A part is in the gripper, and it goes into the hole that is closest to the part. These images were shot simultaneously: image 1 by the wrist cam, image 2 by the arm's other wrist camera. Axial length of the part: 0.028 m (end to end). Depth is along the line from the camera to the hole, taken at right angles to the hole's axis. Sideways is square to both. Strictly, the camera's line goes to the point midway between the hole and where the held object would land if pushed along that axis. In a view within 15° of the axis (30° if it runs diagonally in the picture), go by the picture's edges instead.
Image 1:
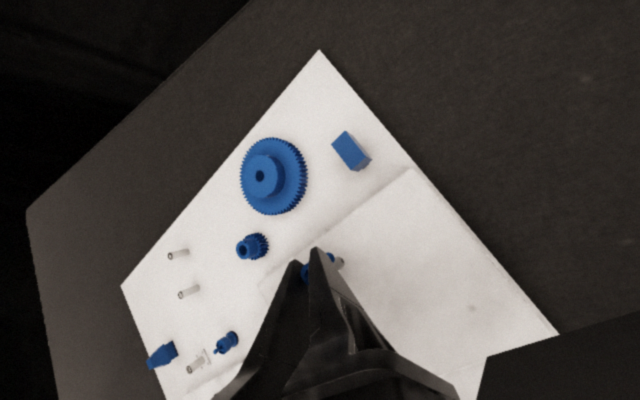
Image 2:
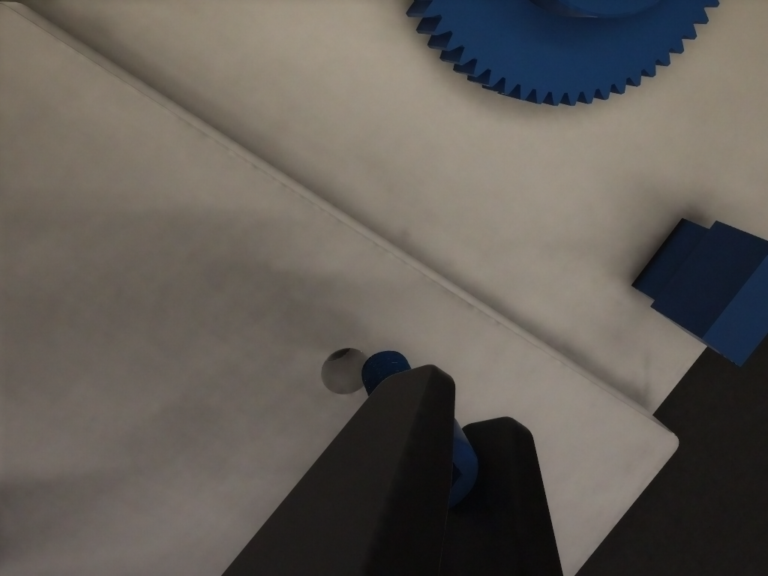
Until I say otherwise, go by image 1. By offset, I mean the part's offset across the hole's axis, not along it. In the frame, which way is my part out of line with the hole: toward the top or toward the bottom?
top
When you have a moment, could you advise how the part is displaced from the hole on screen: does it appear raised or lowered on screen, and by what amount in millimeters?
Raised, 5.5 mm
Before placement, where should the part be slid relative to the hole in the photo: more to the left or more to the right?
It should be slid more to the right.
